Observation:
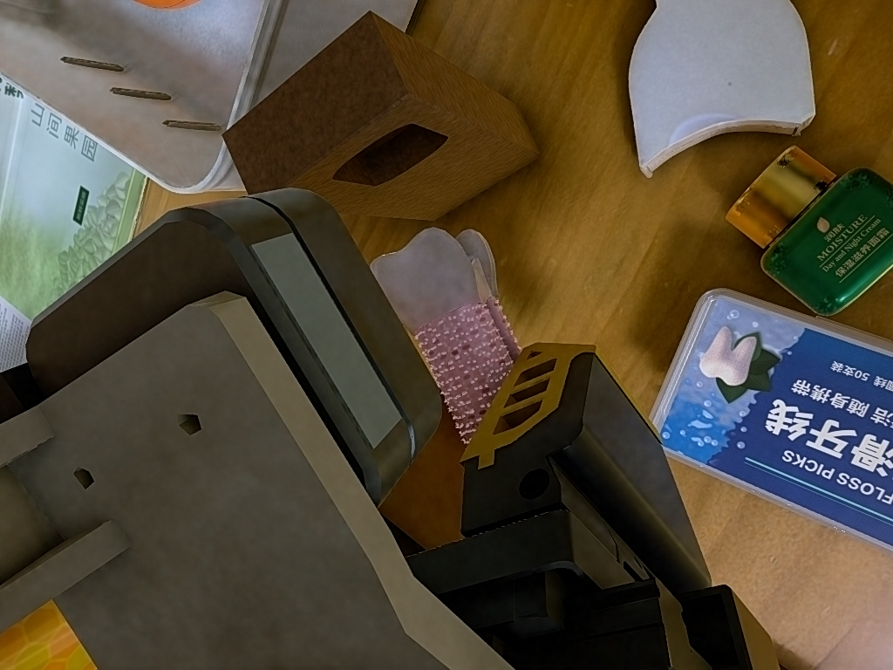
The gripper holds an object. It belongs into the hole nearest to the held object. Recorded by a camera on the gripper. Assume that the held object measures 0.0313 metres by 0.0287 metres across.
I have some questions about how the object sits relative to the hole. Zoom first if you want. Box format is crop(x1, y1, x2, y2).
crop(240, 60, 680, 500)
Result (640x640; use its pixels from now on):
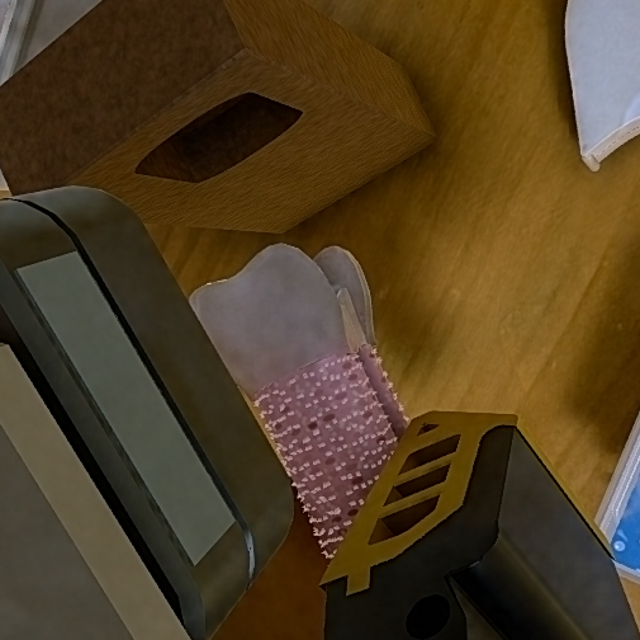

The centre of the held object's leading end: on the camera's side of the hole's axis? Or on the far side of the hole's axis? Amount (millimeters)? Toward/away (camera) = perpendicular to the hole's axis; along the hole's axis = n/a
Camera's side, 2.0 mm

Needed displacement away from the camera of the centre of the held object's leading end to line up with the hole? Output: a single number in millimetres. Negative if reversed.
2.0

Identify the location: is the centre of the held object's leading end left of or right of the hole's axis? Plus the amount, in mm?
Left, 2.4 mm

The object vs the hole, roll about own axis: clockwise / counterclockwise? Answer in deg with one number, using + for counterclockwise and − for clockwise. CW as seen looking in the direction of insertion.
-1

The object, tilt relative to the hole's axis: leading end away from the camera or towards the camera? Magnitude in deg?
0°

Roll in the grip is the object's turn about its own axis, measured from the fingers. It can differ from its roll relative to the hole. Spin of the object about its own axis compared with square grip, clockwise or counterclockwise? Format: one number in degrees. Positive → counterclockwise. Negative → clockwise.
-1
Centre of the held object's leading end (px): (265, 266)
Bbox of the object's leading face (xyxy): [180, 236, 341, 295]
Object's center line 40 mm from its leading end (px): (350, 450)
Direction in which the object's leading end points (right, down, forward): [-0.42, -0.91, 0.05]
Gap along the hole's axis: 27.4 mm
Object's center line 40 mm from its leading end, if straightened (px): (349, 450)
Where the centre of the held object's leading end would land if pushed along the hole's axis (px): (208, 143)
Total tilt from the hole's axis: 1°
